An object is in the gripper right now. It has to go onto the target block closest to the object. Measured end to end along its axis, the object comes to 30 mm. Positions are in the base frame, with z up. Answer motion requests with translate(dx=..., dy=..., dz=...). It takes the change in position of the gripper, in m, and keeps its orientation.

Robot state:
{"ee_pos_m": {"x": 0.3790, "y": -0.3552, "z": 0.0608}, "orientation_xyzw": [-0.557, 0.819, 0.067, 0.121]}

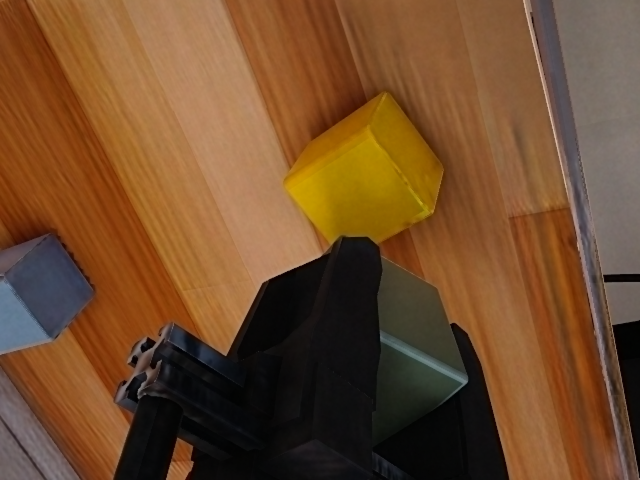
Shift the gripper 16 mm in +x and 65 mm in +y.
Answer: translate(dx=0.0160, dy=0.0650, dz=0.0000)

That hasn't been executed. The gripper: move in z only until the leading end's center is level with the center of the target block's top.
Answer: translate(dx=0.0000, dy=0.0000, dz=-0.0248)
